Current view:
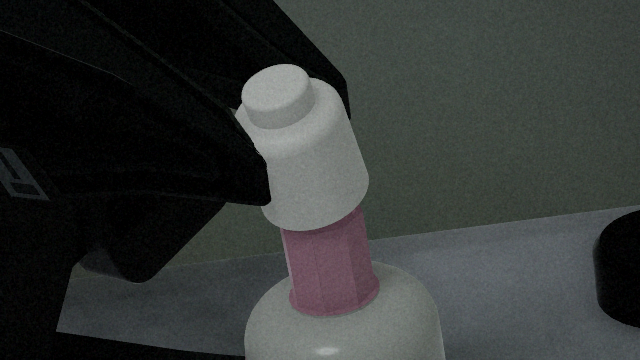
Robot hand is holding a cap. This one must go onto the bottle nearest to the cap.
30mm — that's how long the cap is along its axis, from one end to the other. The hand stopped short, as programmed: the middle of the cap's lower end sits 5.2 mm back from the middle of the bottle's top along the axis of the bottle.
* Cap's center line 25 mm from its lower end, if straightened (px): [294, 83]
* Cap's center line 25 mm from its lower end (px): [280, 101]
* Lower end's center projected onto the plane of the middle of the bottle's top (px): [318, 212]
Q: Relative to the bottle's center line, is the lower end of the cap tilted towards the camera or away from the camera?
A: Away
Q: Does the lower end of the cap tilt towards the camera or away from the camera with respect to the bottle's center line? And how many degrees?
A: Away, 14°
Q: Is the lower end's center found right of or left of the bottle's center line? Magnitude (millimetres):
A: Left, 0.1 mm
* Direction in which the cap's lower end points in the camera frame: [0.27, 0.72, 0.64]
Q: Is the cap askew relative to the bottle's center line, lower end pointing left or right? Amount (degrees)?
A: Right, 8°
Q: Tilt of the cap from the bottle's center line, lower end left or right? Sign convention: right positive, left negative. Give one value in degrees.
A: 8
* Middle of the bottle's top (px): [319, 212]
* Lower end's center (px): [314, 190]
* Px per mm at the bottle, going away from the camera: 2.2
